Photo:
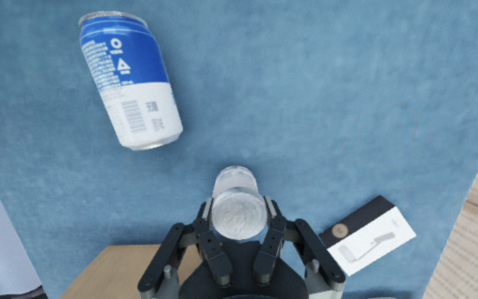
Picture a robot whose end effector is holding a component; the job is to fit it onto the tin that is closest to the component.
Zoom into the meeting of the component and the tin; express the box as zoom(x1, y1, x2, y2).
zoom(190, 150, 290, 250)
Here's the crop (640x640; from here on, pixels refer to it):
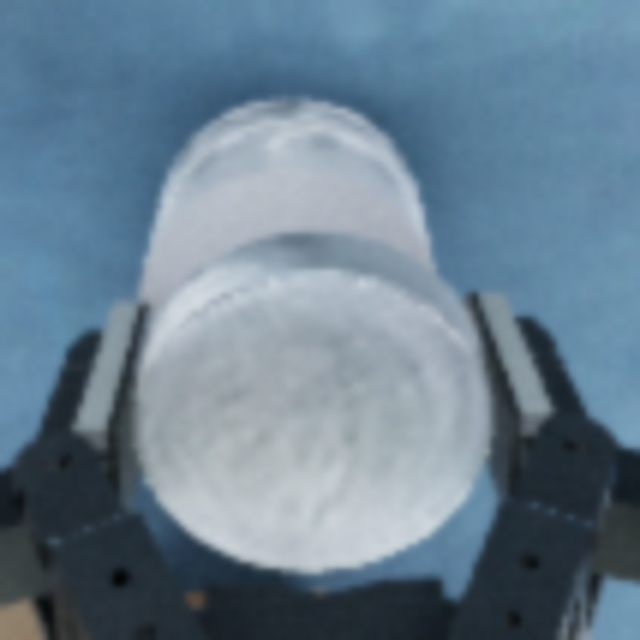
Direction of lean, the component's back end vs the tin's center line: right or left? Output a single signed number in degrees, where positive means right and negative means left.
1
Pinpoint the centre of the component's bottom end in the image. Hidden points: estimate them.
(312, 383)
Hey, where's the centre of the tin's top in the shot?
(289, 305)
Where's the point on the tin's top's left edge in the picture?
(138, 306)
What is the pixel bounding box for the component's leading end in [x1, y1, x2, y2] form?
[139, 230, 482, 523]
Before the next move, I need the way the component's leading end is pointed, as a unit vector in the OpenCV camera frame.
[-0.03, -0.29, 0.96]
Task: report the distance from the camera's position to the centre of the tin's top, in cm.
21.8 cm
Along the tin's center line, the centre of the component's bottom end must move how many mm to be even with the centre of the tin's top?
19.3 mm
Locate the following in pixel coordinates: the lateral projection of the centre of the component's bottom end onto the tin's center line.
(288, 366)
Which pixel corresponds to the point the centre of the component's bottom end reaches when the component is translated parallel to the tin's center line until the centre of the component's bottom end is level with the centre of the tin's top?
(310, 320)
